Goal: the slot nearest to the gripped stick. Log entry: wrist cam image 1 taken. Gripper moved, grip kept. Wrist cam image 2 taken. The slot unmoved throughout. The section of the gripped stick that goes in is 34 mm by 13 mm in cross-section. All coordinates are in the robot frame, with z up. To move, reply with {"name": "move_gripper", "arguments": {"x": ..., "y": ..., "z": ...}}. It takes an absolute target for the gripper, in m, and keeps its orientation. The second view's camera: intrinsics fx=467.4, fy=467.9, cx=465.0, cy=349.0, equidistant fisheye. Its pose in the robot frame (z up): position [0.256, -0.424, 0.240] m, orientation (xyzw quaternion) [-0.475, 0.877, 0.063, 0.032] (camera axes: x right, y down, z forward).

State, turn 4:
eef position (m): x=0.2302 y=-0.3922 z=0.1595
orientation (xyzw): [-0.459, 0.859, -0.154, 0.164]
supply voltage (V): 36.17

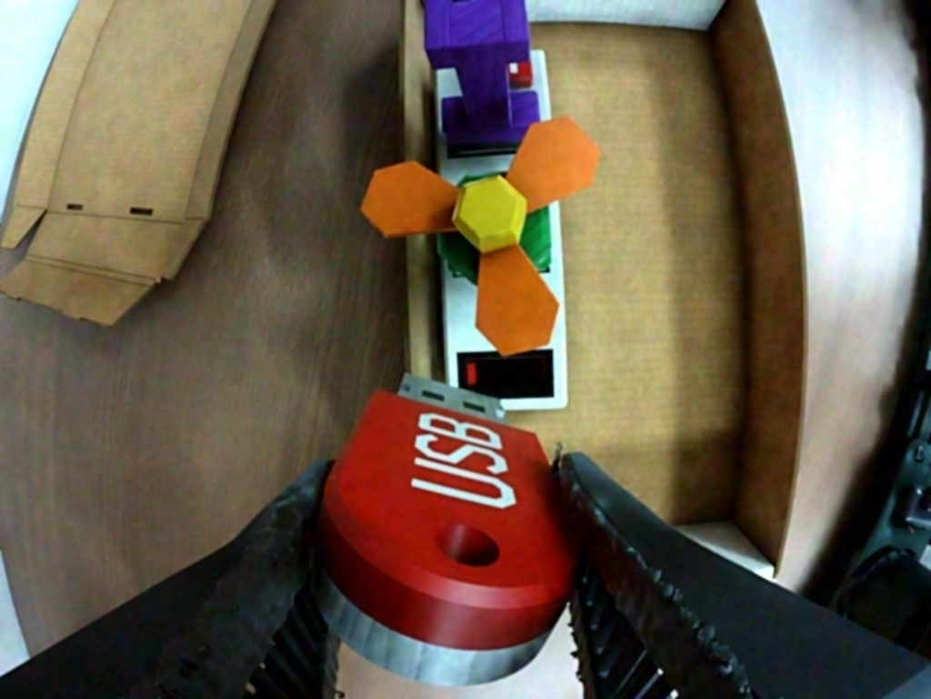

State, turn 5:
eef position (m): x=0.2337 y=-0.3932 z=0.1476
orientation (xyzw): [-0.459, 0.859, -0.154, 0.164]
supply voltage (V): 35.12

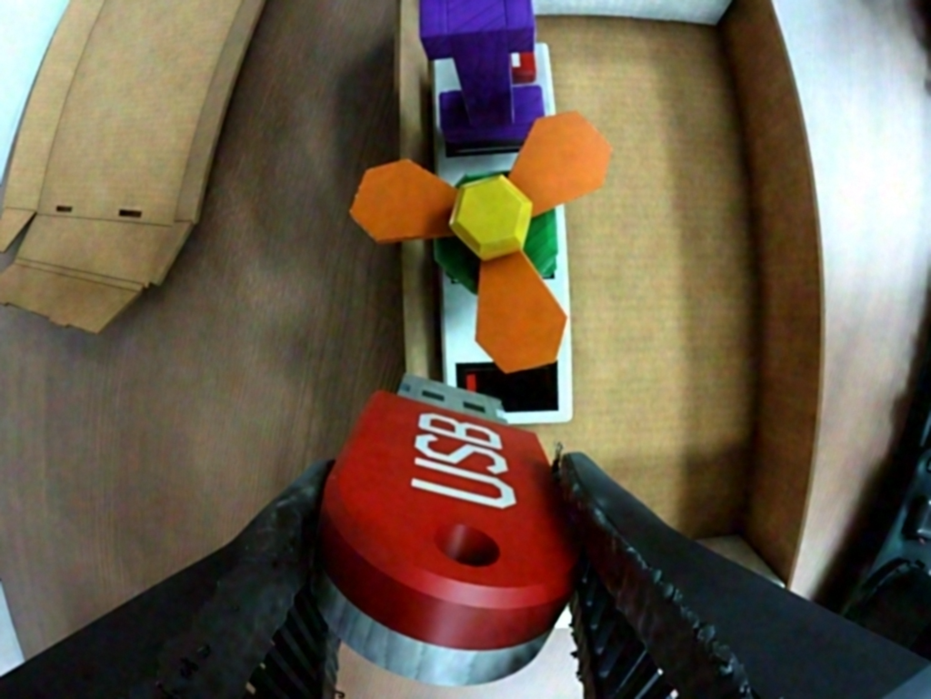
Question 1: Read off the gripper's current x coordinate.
0.2337

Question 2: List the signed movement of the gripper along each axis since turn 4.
x=0.0035 y=-0.0010 z=-0.0119

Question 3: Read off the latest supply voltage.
35.12 V

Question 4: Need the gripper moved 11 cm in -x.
{"name": "move_gripper", "arguments": {"x": 0.1237, "y": -0.3932, "z": 0.1476}}
